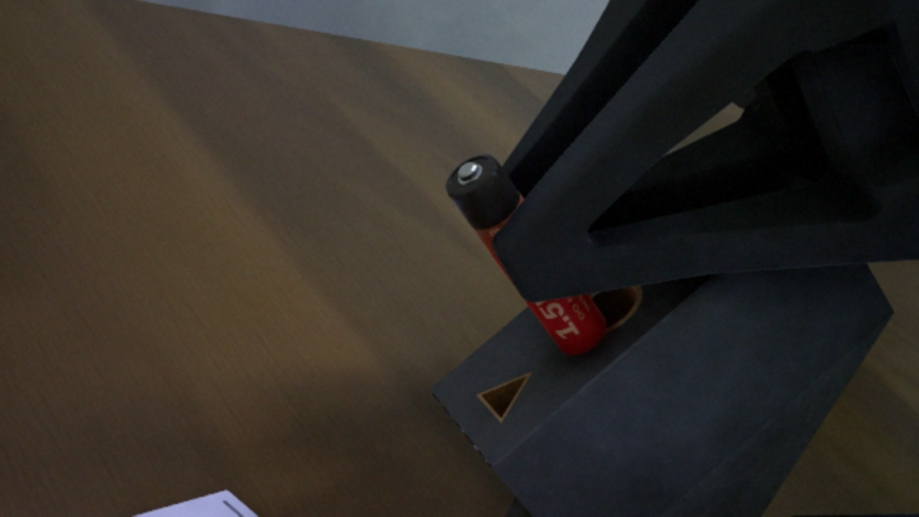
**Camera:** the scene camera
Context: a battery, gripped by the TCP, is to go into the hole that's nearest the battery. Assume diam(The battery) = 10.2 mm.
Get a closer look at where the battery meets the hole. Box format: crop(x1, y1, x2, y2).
crop(470, 230, 680, 440)
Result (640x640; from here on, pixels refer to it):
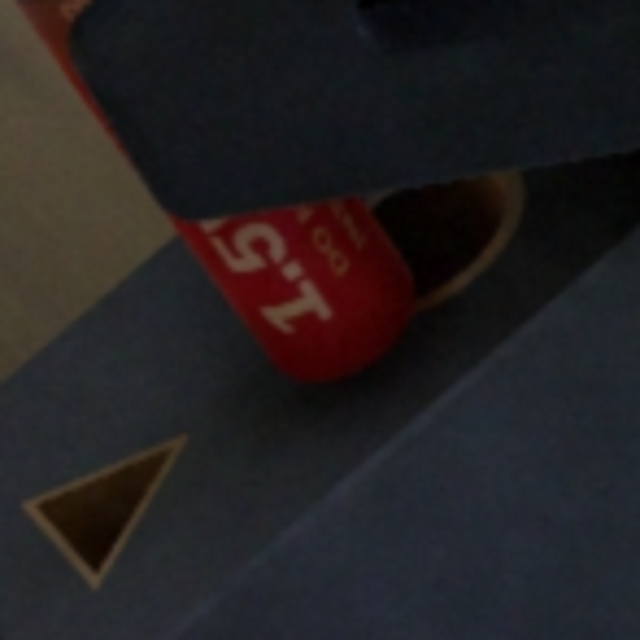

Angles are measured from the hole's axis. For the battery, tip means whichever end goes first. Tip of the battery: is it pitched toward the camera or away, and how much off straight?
Away, 6°

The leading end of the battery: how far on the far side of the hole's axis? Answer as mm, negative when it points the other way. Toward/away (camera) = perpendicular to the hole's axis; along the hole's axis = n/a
-3.9

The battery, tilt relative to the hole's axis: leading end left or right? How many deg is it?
1 degree left

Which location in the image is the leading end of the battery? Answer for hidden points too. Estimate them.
(345, 322)

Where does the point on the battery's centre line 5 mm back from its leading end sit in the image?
(309, 270)

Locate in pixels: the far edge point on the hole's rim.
(389, 194)

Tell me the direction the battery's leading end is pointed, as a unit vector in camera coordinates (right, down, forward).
[0.50, 0.67, 0.55]

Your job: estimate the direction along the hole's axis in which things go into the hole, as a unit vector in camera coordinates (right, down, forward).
[0.54, 0.70, 0.46]

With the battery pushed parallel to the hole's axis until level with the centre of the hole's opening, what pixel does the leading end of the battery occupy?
(350, 329)

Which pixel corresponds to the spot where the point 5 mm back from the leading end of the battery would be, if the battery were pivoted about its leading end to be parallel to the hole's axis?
(304, 267)

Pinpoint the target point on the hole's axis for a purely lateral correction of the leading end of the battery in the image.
(416, 228)
